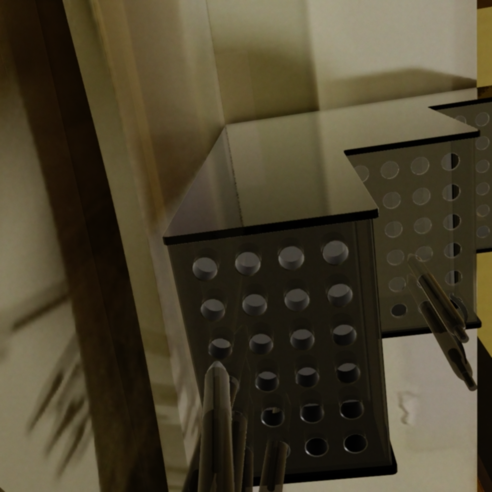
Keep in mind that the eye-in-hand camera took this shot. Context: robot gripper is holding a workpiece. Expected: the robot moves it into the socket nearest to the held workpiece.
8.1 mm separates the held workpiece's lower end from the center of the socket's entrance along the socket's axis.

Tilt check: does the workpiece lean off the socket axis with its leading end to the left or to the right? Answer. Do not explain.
Left

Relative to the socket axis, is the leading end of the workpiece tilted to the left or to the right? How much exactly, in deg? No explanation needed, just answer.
Left, 4°

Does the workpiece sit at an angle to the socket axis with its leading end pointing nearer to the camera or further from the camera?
Further

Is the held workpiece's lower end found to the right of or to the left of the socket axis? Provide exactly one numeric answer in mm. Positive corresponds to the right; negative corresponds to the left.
-0.2

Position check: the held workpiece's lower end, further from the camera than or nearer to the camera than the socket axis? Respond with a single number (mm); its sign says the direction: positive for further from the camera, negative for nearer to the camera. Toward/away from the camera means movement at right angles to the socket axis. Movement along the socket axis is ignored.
3.0
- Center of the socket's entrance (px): [220, 349]
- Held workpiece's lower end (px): [217, 363]
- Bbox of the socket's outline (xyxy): [208, 338, 232, 359]
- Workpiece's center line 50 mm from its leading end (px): [216, 415]
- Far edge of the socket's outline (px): [218, 359]
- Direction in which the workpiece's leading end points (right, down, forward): [-0.05, -0.17, 0.98]
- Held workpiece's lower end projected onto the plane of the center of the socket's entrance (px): [218, 354]
